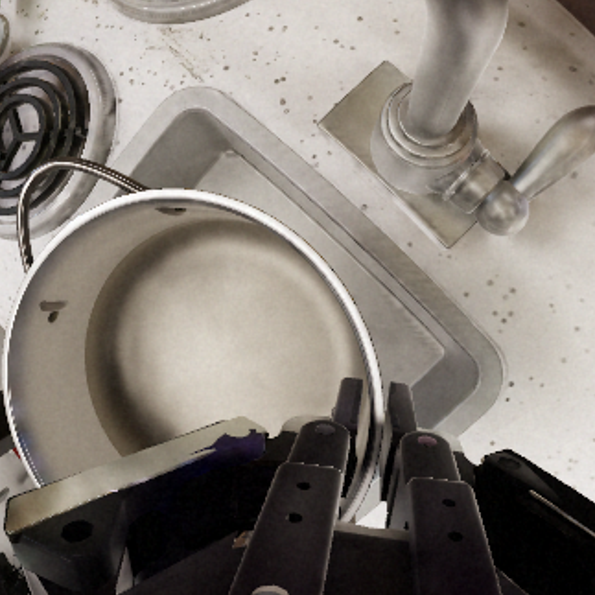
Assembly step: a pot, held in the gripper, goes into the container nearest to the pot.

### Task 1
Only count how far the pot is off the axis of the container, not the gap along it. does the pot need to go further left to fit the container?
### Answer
yes
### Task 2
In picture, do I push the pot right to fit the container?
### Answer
No
